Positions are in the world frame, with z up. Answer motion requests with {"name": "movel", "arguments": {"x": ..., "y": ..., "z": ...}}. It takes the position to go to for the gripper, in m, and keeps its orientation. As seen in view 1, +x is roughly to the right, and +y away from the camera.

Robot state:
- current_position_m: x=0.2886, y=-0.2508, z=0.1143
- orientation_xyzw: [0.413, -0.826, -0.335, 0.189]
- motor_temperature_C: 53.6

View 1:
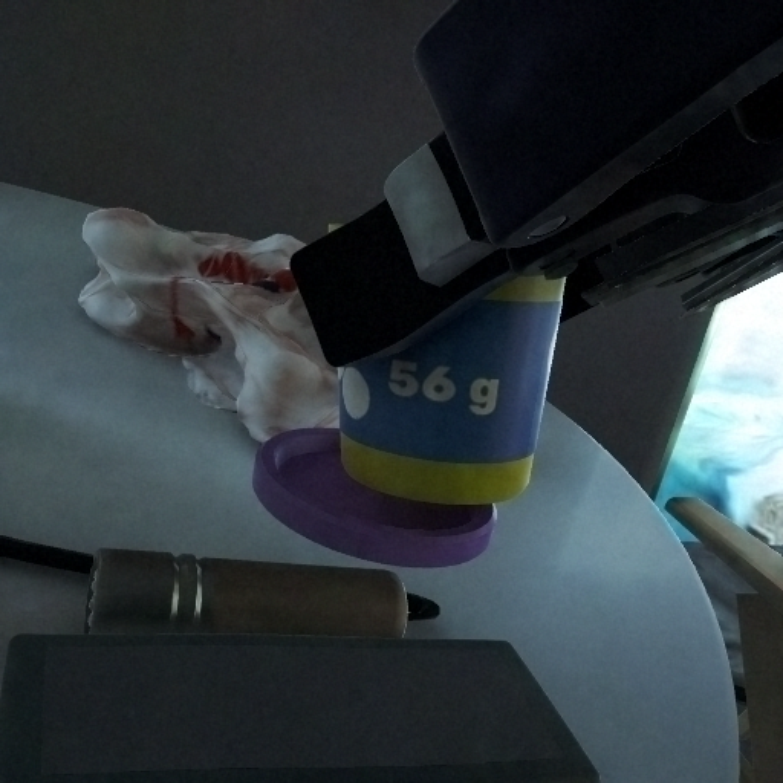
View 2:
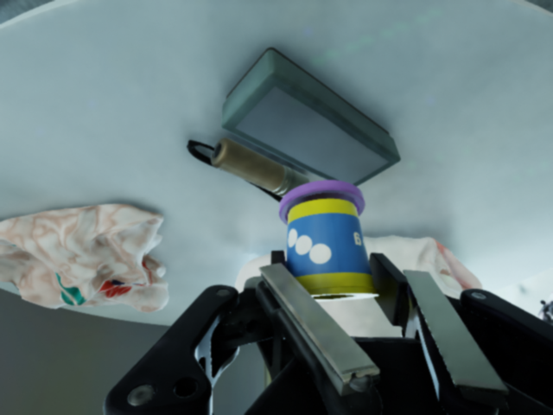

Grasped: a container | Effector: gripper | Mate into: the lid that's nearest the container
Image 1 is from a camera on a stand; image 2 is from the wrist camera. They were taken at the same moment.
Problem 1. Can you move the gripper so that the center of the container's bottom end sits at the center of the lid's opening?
{"name": "movel", "arguments": {"x": 0.2787, "y": -0.2465, "z": 0.1095}}

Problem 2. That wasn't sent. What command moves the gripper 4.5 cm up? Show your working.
Now at x=0.2886, y=-0.2508, z=0.1143
Move by x=0.0000, y=0.0000, z=0.0450
x: 0.2886 + 0.0000 = 0.2886
y: -0.2508 + 0.0000 = -0.2508
z: 0.1143 + 0.0450 = 0.1593
Final answer: {"name": "movel", "arguments": {"x": 0.2886, "y": -0.2508, "z": 0.1593}}
